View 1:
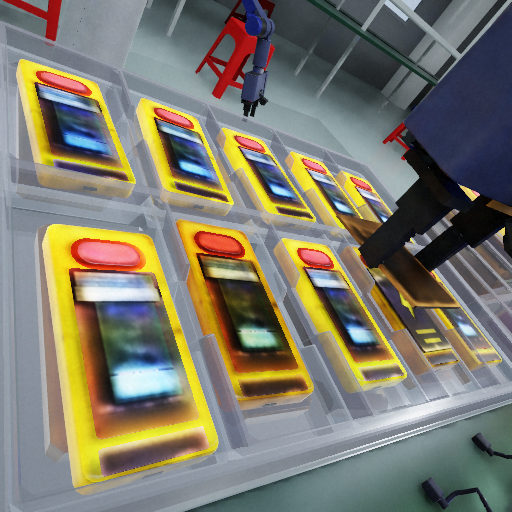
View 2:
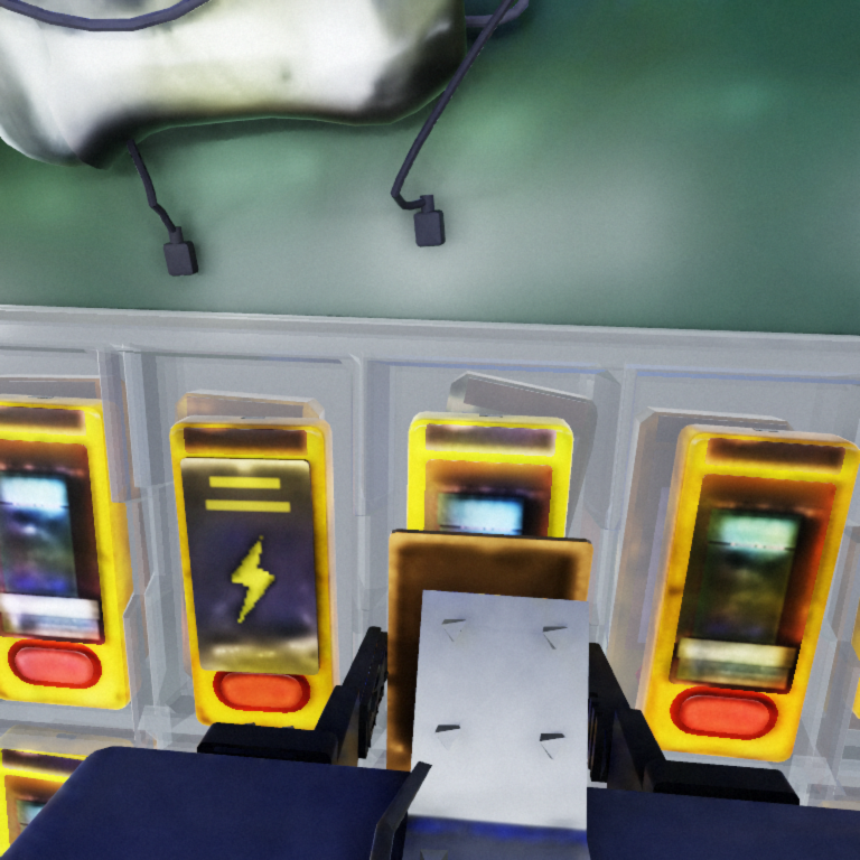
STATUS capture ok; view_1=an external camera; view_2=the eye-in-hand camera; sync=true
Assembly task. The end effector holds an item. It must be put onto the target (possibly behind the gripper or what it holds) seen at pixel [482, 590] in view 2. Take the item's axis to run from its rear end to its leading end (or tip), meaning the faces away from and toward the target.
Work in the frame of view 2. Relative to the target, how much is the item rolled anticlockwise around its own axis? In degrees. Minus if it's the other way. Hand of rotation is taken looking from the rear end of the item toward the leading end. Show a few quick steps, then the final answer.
Across its leading end, its midline runs from (388, 659) to (575, 670)
Matched to the target, that would run from (388, 660) to (575, 670)
So it's rolled about 1° clockwise
So: -1
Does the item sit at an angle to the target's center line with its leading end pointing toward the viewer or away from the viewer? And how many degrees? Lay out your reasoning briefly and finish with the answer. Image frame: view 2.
If it were straight, the item would be seen about 34° from end-on
It's seen about 40° from end-on
Its rear end leans 40 - 34 = 6° away from the viewer, so its leading end points toward the viewer
So: 6 deg toward
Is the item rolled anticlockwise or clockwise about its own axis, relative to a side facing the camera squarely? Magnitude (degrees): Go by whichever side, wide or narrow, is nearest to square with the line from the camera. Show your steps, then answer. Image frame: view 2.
Across its leading end, its midline runs from (388, 659) to (575, 670)
Square to the camera, that would run from (388, 666) to (576, 664)
So it's rolled about 5° clockwise
So: 5 deg clockwise
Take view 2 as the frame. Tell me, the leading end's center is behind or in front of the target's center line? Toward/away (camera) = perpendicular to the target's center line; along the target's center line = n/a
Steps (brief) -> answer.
View 2: leading end at (481, 665), target at (482, 590)
View 1: leading end at (395, 260), target at (341, 302)
Let g be the gap along the axis, d the offset away from view 2's camera, and s the offset to the right in view 2
s ≈ -0.3 mm
In view 2 it looks 21.3 mm out along the axis: 0.47 g + 0.88 d = 21.3
In view 1 it looks 45.9 mm out along the axis: 0.87 g + 0.2 d - 0.46 s = 45.9
Solving: g = 53.6 mm, d = -4.4 mm
So: in front
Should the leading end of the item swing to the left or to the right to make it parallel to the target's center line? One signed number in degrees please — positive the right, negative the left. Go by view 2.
1
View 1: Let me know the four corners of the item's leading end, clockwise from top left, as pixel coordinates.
(335, 215), (381, 225), (459, 309), (413, 308)
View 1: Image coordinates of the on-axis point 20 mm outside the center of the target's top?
(359, 286)
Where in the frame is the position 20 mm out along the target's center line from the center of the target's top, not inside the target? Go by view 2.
(482, 618)
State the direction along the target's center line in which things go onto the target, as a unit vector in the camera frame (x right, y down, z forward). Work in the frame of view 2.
[0.08, -0.24, 0.97]
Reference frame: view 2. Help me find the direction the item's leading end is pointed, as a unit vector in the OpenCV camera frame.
[0.05, -0.34, 0.94]
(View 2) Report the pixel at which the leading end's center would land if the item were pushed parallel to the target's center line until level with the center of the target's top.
(481, 579)
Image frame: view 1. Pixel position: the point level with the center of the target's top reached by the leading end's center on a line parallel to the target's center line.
(344, 306)
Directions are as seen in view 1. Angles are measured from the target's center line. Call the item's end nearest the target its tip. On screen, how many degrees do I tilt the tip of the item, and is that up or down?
6°, up
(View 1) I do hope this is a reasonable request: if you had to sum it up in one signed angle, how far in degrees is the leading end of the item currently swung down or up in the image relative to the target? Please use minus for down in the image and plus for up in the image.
-6°
